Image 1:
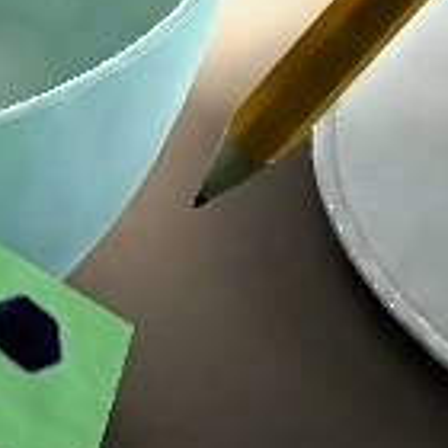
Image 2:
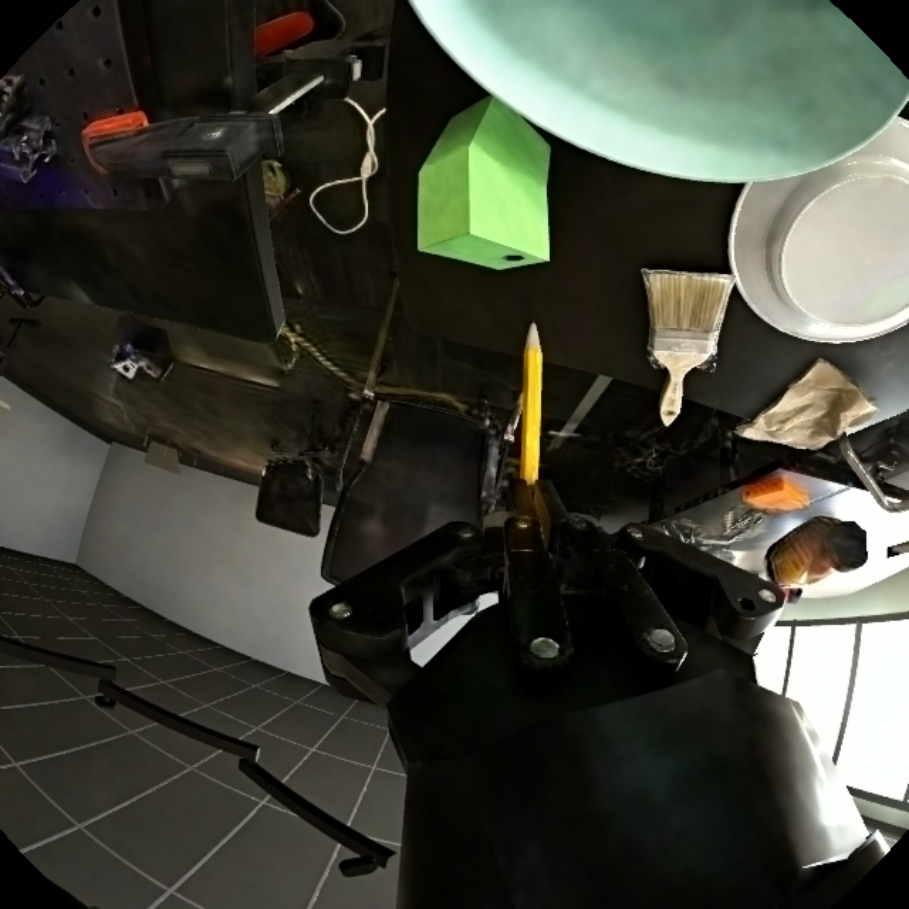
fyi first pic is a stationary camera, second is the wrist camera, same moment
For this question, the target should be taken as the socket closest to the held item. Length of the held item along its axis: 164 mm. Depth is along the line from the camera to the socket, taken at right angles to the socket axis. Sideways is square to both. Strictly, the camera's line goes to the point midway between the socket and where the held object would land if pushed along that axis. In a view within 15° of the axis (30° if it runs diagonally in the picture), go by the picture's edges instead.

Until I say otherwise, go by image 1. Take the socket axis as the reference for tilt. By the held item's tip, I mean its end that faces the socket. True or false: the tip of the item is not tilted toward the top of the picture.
True
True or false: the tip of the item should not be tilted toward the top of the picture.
False
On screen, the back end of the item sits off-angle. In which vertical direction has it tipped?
Up
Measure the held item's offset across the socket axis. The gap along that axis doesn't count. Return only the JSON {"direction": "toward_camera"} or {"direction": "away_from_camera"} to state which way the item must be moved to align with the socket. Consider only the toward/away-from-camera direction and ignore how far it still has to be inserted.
{"direction": "toward_camera"}
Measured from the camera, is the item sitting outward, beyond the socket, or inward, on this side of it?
Outward
